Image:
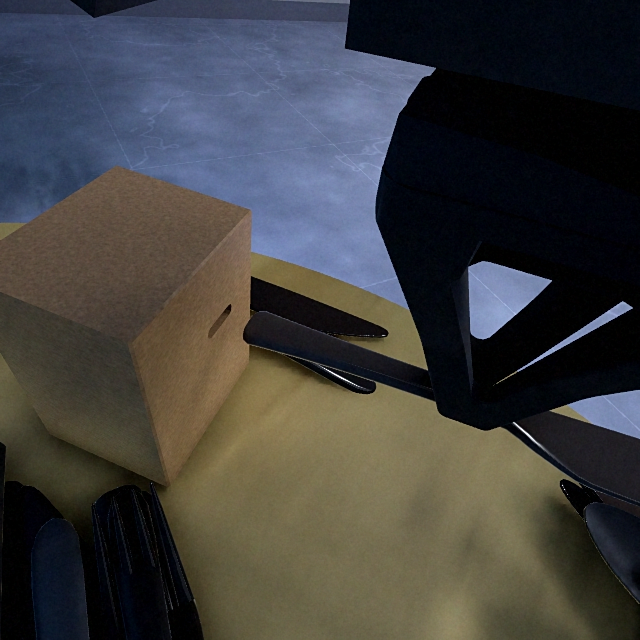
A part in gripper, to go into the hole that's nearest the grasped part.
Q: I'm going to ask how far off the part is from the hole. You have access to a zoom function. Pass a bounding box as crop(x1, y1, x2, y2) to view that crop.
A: crop(200, 170, 440, 410)
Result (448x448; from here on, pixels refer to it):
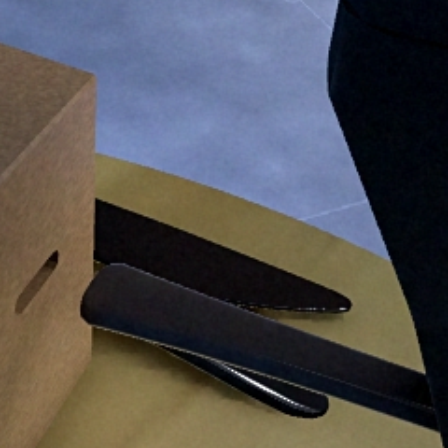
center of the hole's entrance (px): (37, 282)
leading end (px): (91, 288)
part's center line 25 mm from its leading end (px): (230, 336)
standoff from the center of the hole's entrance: 8.6 mm
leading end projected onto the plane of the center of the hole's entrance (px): (46, 271)
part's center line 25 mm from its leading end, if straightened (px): (229, 340)
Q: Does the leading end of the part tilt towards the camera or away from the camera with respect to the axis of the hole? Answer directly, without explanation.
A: away
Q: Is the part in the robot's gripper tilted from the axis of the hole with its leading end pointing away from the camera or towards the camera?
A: away
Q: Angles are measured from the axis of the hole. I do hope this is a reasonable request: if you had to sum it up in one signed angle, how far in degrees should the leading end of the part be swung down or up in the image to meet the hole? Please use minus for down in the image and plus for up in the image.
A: +2°
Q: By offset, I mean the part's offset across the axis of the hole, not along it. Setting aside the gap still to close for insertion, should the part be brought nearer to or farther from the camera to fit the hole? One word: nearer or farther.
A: nearer
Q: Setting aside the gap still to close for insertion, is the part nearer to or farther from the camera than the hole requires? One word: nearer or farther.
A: farther
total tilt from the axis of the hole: 3°
